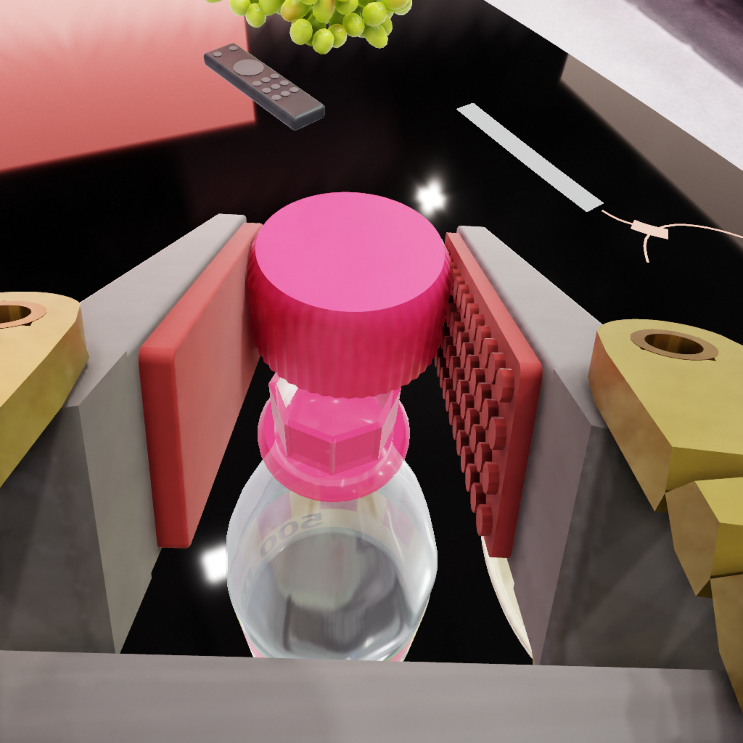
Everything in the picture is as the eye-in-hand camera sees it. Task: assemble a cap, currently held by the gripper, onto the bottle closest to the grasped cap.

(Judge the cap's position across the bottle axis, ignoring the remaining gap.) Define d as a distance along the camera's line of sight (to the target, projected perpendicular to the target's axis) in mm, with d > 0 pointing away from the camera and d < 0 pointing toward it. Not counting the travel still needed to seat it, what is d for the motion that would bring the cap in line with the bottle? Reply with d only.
2.6
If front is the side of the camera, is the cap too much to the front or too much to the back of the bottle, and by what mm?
Too much to the front, 2.6 mm.
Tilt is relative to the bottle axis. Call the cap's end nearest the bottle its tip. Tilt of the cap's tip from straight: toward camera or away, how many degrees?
Toward, 5°
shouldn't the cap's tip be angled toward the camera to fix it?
no
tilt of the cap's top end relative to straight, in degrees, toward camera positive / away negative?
-5°
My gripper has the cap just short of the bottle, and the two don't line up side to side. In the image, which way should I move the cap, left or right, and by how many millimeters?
Left, 1.9 mm
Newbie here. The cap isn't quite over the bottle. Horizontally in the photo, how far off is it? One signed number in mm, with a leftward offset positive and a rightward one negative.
-1.9 mm
